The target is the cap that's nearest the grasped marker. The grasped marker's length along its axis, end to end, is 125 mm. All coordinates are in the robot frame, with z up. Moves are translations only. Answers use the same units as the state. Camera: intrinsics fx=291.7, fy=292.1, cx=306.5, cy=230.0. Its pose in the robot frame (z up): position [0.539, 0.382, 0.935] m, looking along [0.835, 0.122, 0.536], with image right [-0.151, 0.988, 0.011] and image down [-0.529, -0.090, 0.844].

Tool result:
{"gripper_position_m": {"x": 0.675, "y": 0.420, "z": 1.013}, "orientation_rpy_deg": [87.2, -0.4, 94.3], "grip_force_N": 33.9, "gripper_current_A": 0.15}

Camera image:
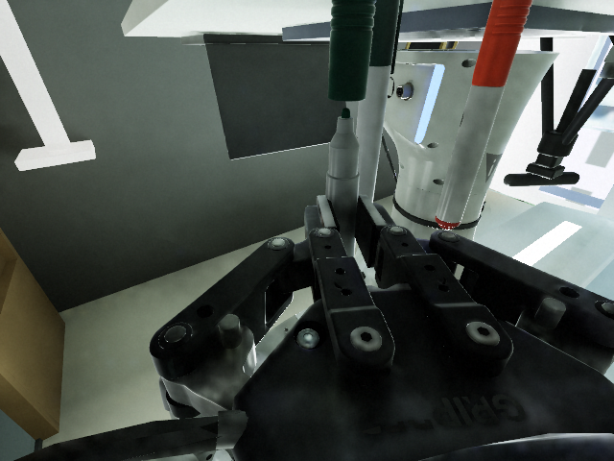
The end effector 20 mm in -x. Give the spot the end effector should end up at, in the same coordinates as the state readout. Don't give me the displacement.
{"x": 0.655, "y": 0.420, "z": 1.013}
